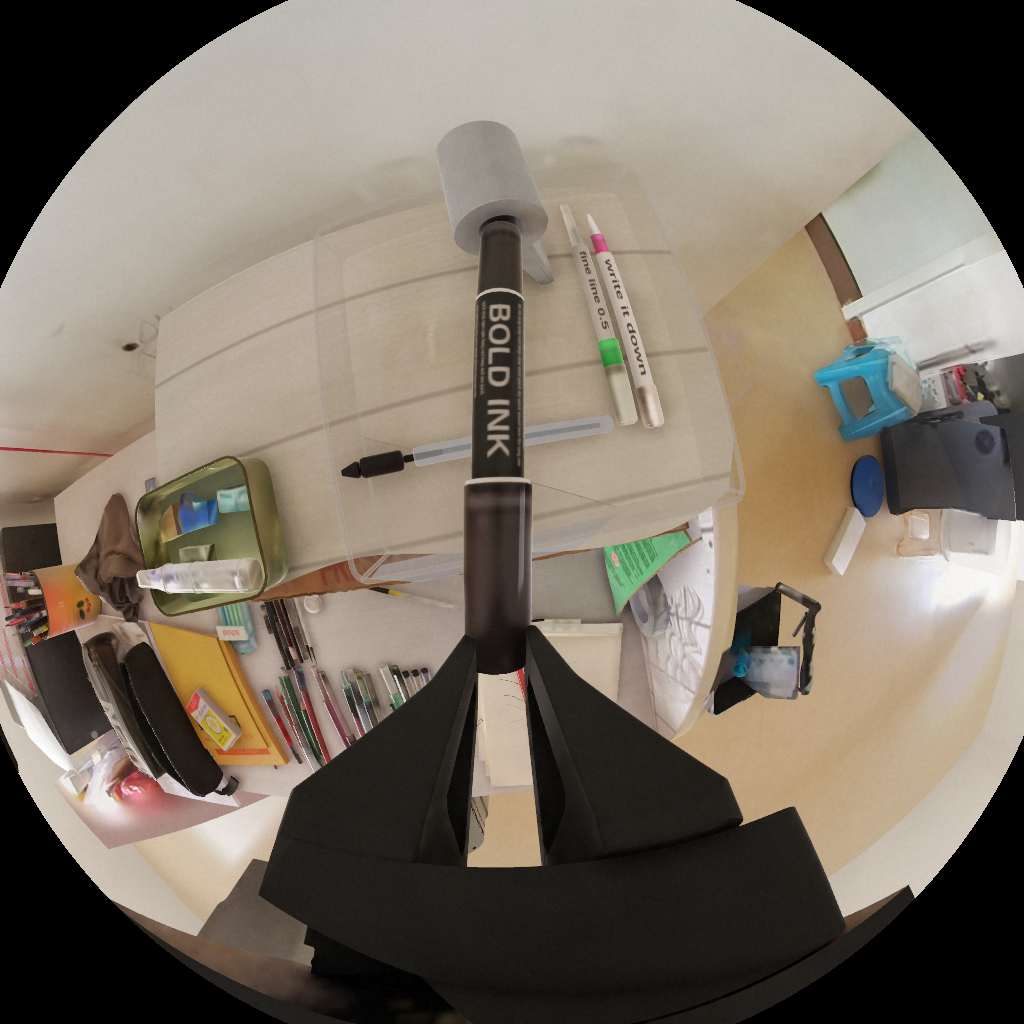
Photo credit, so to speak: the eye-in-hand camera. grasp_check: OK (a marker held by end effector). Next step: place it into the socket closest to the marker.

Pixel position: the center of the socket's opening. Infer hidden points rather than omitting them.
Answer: (501, 230)

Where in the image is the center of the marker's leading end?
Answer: (502, 230)

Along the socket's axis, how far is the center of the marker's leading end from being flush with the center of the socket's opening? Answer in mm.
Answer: 5 mm

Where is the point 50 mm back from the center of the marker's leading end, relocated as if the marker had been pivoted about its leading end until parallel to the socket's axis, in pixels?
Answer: (534, 349)

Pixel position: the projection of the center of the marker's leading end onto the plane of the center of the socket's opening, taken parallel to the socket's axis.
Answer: (499, 221)

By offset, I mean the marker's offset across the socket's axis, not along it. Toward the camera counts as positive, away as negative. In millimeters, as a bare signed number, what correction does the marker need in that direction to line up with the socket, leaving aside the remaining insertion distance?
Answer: -6

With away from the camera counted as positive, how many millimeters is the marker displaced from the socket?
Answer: -6 mm

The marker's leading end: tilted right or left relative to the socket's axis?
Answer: Right

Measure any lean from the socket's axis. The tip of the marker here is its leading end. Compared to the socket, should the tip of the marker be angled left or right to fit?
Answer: Left.

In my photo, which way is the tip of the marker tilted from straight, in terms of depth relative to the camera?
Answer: Away from the camera

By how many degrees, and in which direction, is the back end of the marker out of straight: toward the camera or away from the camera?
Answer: 5°, toward the camera
